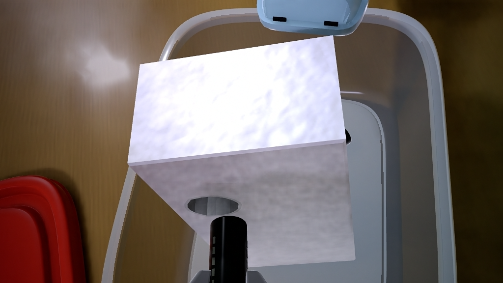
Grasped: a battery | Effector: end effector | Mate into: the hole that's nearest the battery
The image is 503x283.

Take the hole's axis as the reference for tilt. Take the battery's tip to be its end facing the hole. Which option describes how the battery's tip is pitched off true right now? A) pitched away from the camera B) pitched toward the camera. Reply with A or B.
A
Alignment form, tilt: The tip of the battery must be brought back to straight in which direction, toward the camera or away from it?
The tip must be brought back 10° toward the camera.
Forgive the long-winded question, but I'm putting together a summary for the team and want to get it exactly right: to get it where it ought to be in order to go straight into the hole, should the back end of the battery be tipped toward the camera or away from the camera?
Away
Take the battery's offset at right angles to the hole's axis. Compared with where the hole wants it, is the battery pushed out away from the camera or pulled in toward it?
Pulled in
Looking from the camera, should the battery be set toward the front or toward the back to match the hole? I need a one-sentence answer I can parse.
It should be set toward the back.
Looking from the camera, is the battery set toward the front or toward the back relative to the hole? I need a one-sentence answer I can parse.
It is set toward the front.
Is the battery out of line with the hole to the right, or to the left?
right
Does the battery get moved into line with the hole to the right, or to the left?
left
